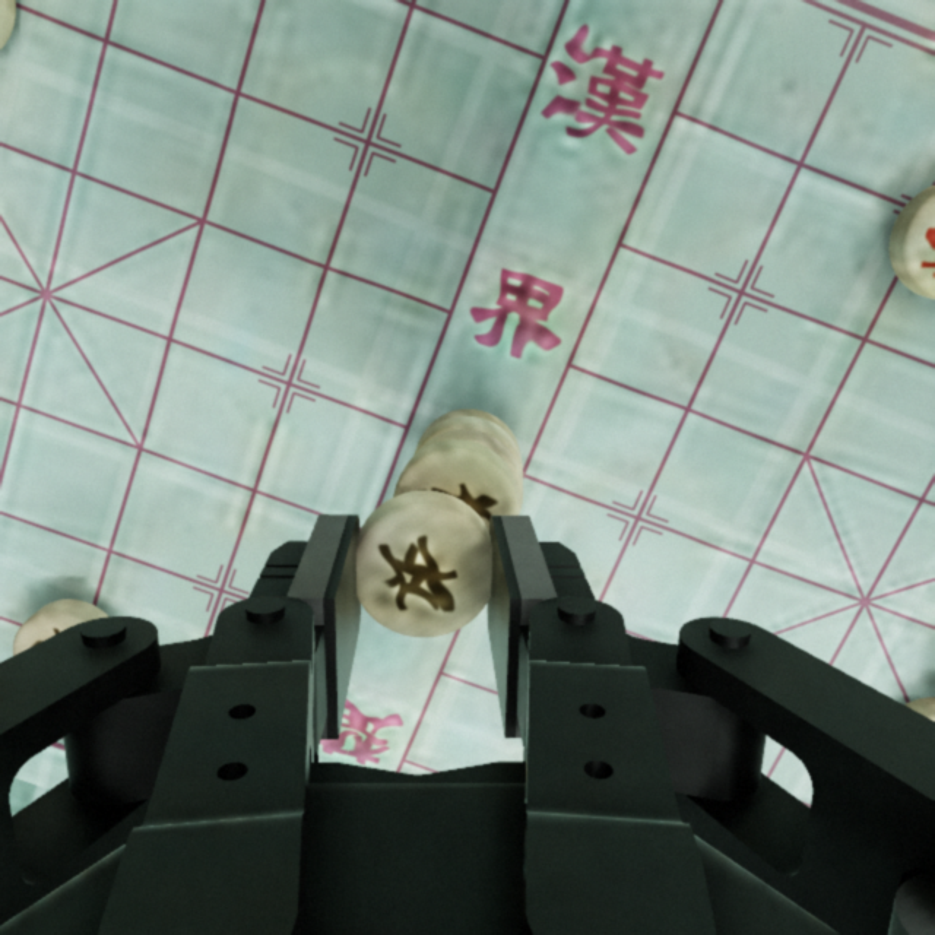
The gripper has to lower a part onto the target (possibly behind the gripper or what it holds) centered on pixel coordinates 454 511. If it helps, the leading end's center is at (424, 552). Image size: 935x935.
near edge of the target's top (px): (468, 452)
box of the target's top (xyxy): [391, 450, 517, 569]
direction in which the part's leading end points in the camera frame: [-0.04, -0.30, 0.95]
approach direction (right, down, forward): [0.05, -0.28, 0.96]
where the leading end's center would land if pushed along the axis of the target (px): (431, 526)
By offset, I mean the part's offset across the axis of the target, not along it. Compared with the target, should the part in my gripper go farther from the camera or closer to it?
It should go closer to the camera.
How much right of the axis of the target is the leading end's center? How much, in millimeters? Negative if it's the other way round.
-3.7
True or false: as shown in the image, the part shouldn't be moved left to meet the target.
True
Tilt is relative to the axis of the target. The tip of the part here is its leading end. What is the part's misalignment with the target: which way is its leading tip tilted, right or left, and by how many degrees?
Left, 5 degrees
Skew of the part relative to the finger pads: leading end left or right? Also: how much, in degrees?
0 deg
